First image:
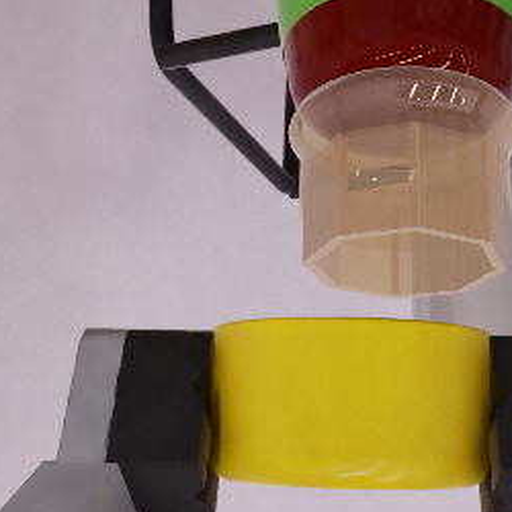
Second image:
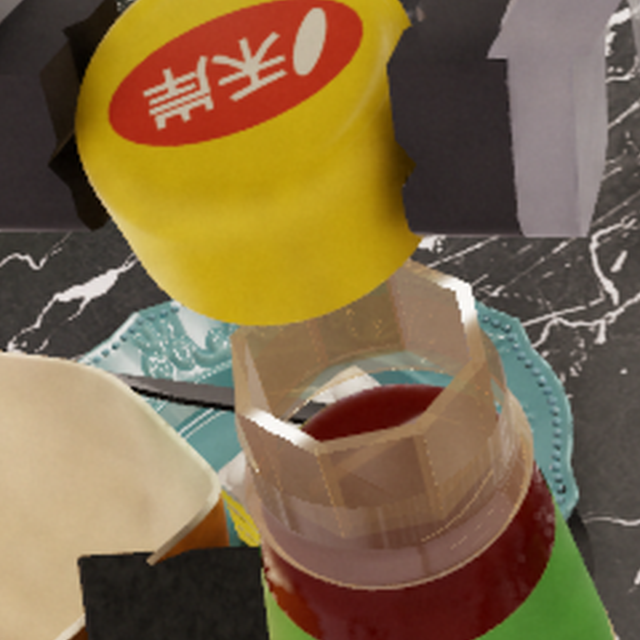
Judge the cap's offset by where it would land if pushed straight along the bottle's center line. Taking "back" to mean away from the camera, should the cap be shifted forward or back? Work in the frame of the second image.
forward
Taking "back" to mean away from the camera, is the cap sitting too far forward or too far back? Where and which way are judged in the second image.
too far back
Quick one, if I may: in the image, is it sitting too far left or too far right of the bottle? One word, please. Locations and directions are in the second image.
left
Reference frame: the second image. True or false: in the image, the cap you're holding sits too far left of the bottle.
True
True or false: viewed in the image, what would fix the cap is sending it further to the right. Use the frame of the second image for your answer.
True
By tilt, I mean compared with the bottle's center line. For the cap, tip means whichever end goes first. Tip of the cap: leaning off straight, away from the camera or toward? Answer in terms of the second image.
Away
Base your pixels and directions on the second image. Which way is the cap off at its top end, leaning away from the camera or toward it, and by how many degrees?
Toward the camera, 11°
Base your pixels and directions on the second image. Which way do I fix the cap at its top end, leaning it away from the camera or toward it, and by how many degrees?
Away from the camera, 11°
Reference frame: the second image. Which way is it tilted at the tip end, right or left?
right
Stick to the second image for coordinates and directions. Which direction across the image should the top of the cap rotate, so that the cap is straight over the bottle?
Right
